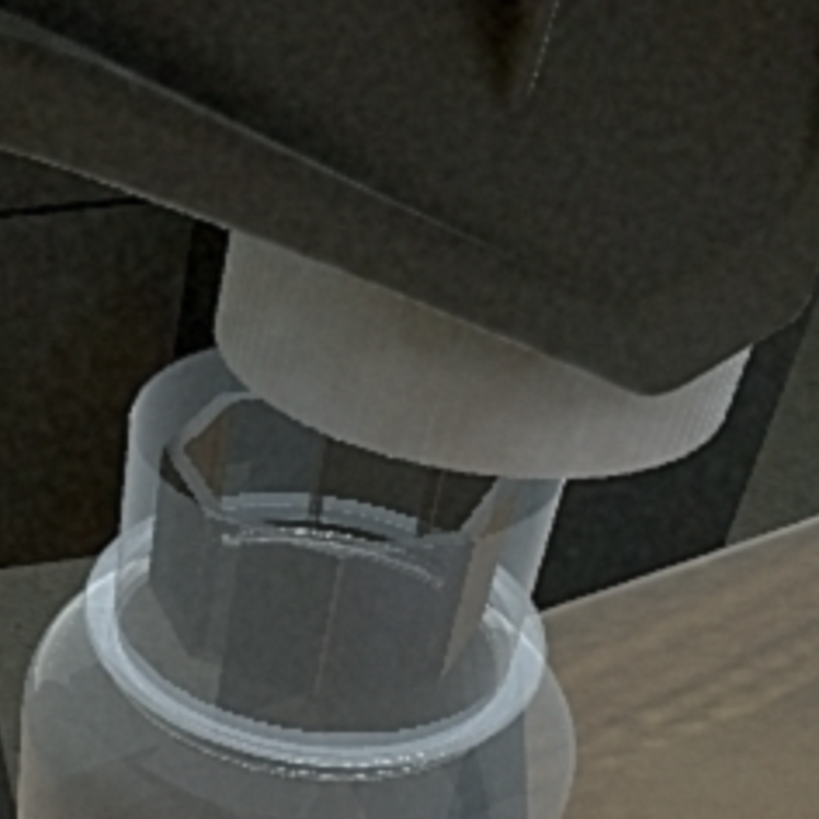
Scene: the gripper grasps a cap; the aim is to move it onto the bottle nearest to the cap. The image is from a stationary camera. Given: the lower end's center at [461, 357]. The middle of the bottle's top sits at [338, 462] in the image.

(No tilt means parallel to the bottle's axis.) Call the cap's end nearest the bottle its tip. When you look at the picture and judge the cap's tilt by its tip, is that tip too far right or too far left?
The tip is too far left.

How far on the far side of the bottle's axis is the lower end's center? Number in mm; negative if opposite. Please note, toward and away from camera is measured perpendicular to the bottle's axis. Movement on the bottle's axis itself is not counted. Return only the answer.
+7.1

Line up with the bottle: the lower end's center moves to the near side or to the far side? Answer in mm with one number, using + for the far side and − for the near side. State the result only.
-7.1

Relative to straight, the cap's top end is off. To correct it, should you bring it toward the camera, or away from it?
toward

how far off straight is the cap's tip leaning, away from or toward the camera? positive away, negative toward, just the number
-2°

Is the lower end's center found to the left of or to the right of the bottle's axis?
right

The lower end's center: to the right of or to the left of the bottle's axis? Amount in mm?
right, 7.2 mm

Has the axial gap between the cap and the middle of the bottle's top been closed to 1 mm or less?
no

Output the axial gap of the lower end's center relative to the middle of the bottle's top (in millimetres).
6.4 mm

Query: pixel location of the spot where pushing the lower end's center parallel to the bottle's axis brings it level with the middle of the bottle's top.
[444, 432]
